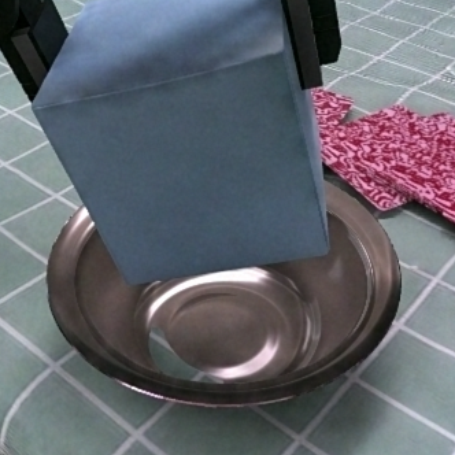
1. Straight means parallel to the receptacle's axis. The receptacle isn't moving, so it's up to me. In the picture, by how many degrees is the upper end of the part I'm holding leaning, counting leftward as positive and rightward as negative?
16°

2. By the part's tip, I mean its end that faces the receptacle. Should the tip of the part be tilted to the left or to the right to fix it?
The tip should be tilted to the left.

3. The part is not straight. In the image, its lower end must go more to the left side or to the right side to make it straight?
left

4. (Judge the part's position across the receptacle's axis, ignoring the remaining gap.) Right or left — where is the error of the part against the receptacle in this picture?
Right

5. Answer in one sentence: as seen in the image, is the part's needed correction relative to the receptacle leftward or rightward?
Its needed correction is leftward.
